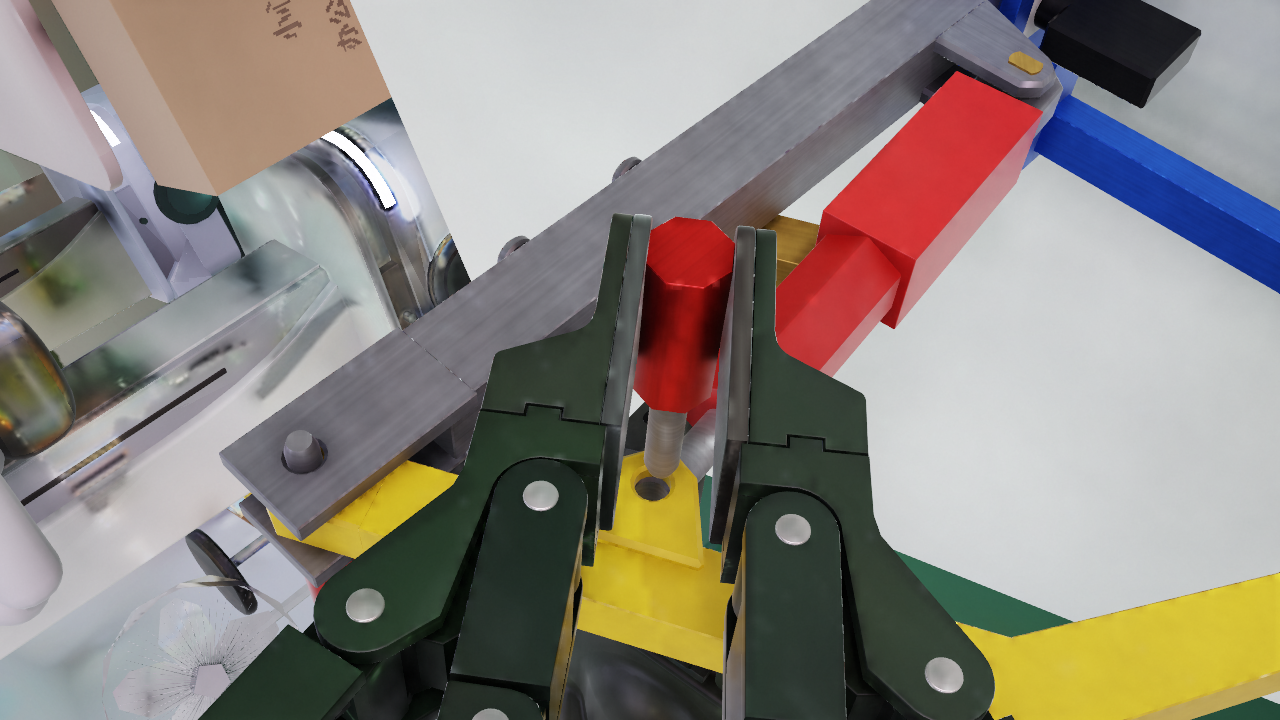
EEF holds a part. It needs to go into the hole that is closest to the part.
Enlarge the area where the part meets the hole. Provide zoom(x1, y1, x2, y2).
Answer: zoom(580, 350, 780, 550)
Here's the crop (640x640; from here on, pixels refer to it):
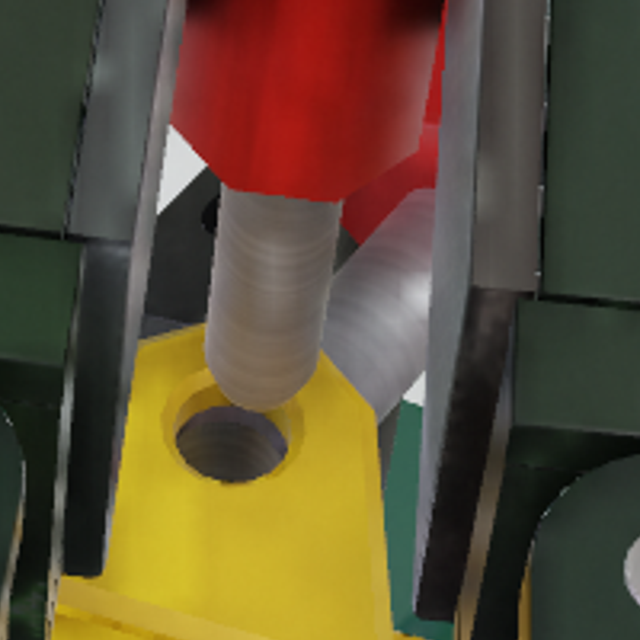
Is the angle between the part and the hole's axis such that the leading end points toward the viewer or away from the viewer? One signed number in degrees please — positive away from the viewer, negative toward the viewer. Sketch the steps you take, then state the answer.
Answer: If it were straight, the part would be seen about 35° from end-on
It's seen about 31° from end-on
Its back end leans 35 - 31 = 4° toward the viewer, so its leading end points away from the viewer
So: 4
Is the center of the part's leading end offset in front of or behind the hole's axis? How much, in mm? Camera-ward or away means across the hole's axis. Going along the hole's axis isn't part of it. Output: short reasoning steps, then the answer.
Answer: Leading end at (258, 375), hole at (233, 427)
Gap along the axis ≈ 8.0 mm
Pushed straight in, it lands at (247, 459)
Its miss has a component of 30.1 px toward the viewer
Scale that way ≈ 15.41 px/mm
Offset = 30.1 / 15.41 = 2.0 mm
So: In front, 2.0 mm
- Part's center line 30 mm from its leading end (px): (302, 46)
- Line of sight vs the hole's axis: 34°
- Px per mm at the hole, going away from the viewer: 15.3
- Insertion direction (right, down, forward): [-0.06, 0.63, 0.77]
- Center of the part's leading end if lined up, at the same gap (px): (243, 342)
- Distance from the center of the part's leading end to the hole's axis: 2.2 mm
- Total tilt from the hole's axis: 4°
